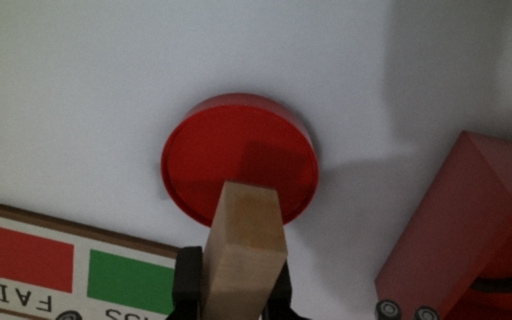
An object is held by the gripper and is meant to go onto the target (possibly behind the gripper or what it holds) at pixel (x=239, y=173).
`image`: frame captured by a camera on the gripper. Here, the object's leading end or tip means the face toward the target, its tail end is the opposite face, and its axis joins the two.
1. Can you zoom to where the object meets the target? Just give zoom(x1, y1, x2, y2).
zoom(50, 20, 350, 320)
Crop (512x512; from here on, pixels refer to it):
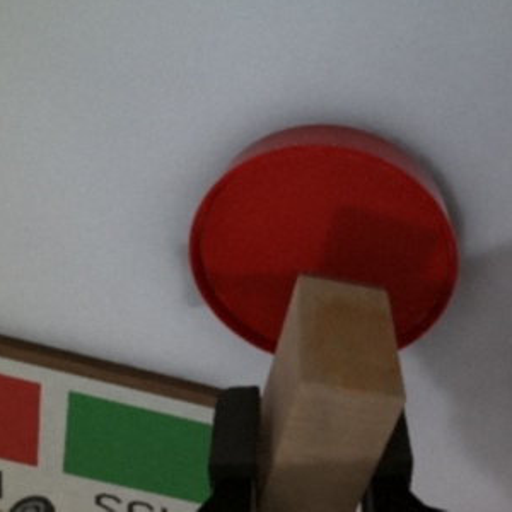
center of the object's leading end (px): (313, 362)
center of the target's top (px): (323, 262)
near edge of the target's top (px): (340, 149)
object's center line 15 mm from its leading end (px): (315, 419)
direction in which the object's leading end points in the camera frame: [-0.07, -0.55, 0.83]
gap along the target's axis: 28 mm
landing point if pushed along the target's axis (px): (326, 278)
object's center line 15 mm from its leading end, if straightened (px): (304, 420)

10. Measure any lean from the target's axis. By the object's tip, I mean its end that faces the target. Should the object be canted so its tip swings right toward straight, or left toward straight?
Right

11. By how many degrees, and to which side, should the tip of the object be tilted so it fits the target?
7° to the right

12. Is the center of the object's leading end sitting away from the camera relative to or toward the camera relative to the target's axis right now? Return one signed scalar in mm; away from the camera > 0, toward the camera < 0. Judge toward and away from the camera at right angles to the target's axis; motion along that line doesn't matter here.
+4

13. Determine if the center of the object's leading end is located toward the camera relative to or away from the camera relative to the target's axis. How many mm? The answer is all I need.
away, 4 mm

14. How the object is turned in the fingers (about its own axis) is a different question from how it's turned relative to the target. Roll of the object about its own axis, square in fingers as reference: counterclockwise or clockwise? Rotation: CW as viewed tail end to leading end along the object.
clockwise

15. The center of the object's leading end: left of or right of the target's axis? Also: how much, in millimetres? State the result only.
right, 1 mm

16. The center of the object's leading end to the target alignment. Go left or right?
left

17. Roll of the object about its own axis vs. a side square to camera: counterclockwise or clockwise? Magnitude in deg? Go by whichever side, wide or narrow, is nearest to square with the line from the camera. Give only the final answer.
clockwise, 16°

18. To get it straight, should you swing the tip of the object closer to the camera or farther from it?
closer

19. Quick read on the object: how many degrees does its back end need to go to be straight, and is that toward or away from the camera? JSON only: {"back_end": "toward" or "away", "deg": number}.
{"back_end": "away", "deg": 2}
